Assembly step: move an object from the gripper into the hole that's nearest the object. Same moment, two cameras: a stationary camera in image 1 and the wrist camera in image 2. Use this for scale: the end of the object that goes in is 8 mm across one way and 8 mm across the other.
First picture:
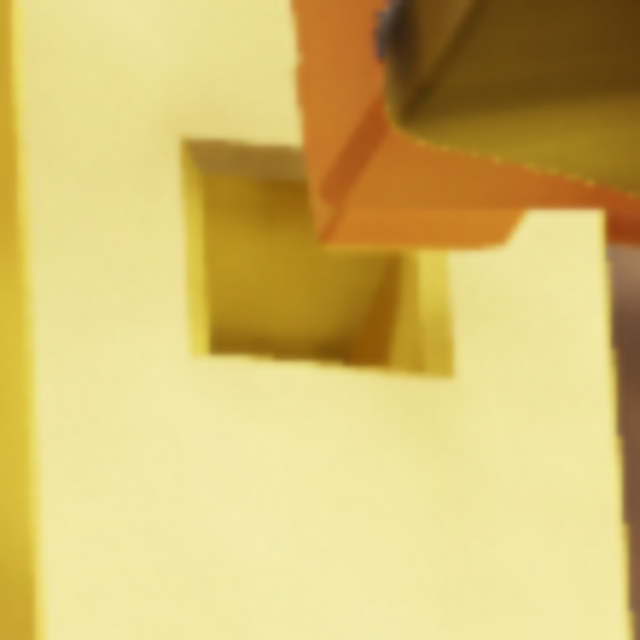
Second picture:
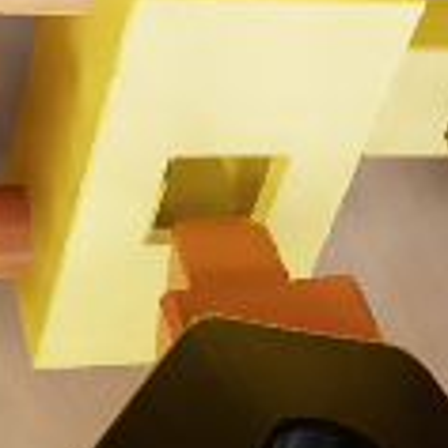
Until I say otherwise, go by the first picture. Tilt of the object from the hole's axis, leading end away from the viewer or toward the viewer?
Away
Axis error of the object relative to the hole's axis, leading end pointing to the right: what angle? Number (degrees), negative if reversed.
-6
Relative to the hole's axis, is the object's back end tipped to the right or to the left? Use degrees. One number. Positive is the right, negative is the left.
6
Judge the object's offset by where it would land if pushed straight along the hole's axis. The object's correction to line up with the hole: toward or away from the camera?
Toward
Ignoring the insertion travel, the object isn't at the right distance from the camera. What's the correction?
Bring it closer to the camera.
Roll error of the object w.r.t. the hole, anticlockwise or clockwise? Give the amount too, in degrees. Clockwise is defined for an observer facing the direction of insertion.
Anticlockwise, 7 degrees
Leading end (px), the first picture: (380, 188)
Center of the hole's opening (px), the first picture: (317, 258)
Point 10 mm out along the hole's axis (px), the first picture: (371, 116)
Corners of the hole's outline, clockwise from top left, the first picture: (194, 149), (428, 170), (440, 368), (203, 348)
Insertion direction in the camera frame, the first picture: [-0.24, 0.56, 0.79]
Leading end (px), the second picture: (207, 243)
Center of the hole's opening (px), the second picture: (215, 200)
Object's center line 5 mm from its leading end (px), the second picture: (221, 282)
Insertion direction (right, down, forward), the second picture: [-0.24, -0.68, 0.69]
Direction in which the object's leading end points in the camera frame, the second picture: [-0.21, -0.56, 0.80]
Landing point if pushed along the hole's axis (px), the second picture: (194, 207)
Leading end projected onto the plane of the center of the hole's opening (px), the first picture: (357, 246)
